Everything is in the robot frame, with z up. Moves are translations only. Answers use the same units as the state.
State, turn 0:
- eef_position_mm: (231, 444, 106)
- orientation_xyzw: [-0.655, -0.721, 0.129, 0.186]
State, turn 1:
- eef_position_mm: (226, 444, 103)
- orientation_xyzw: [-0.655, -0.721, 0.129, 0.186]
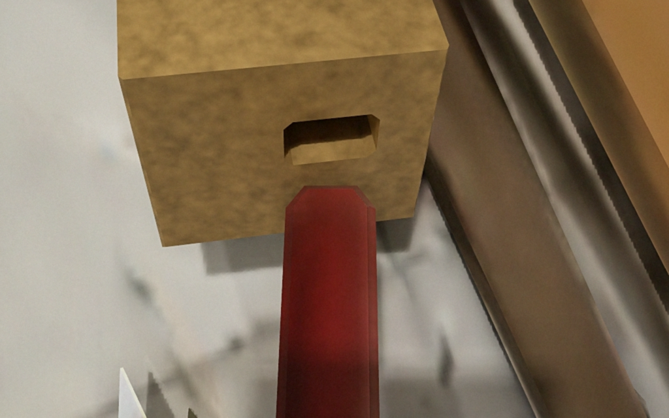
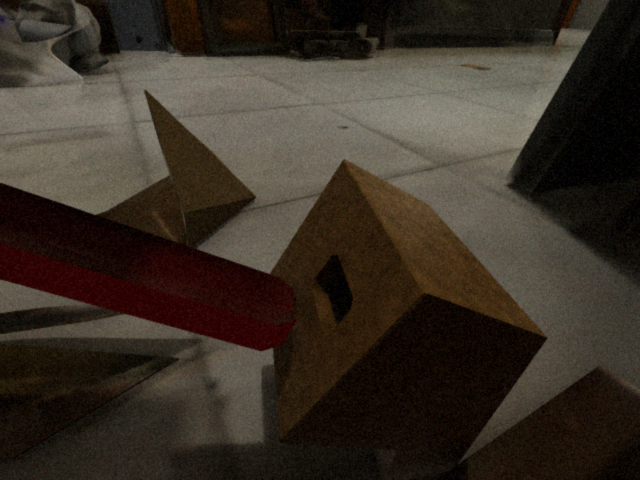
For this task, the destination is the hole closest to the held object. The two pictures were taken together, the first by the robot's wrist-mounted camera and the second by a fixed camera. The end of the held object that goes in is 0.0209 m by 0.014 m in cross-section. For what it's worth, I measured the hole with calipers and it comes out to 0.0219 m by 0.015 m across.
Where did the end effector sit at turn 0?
(231, 444, 106)
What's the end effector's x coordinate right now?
226
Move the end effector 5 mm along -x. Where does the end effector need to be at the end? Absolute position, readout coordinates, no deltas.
(221, 444, 103)
